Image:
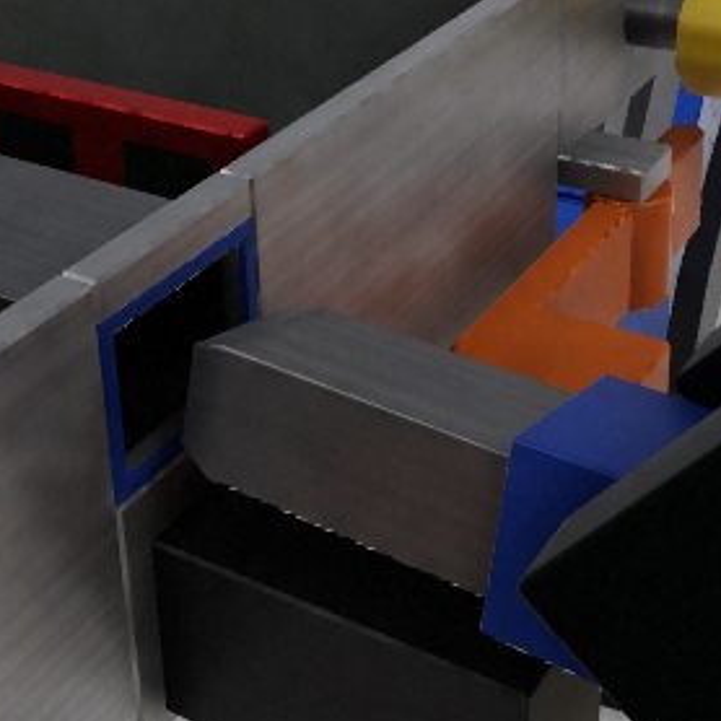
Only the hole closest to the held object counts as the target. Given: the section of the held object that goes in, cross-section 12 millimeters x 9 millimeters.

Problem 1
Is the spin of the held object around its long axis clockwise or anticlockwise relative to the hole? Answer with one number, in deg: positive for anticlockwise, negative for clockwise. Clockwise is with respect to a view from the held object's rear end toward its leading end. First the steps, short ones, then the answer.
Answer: Across its leading end, its midline runs from [222, 430] to [236, 319]
Matched to the hole, that would run from [230, 424] to [227, 324]
So it's rolled about 14° clockwise
=> -14

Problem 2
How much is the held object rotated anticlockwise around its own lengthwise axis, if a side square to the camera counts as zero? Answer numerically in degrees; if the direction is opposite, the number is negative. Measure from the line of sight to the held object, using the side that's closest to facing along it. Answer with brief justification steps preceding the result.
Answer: Across its leading end, its midline runs from [222, 430] to [236, 319]
Square to the camera, that would run from [208, 432] to [250, 318]
So it's rolled about 26° anticlockwise
=> 26

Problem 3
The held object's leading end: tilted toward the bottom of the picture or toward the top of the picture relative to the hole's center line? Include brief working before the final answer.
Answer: Leading end at [229, 375]
20 mm back along its center line: [498, 478]
If it were straight, that would be at [499, 465]
The difference has a component of 12.2 px toward the bottom of the picture
At about 16.95 px/mm, that's 12.2 / 16.95 = 0.7 mm
Its rear end leans asin(0.7 / 20) = 2° that way, so its leading end points toward the top of the picture
=> Up

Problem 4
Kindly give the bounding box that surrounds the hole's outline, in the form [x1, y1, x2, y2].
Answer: [121, 251, 248, 471]

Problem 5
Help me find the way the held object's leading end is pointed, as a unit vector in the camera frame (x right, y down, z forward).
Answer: [-0.82, -0.21, 0.53]

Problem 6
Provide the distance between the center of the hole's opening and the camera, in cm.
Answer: 10.6 cm

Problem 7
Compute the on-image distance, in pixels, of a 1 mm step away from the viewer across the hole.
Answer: 7.9

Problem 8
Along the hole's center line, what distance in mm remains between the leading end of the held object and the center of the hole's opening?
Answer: 3.3 mm

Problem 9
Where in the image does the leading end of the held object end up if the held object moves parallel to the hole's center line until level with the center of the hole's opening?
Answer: [190, 362]
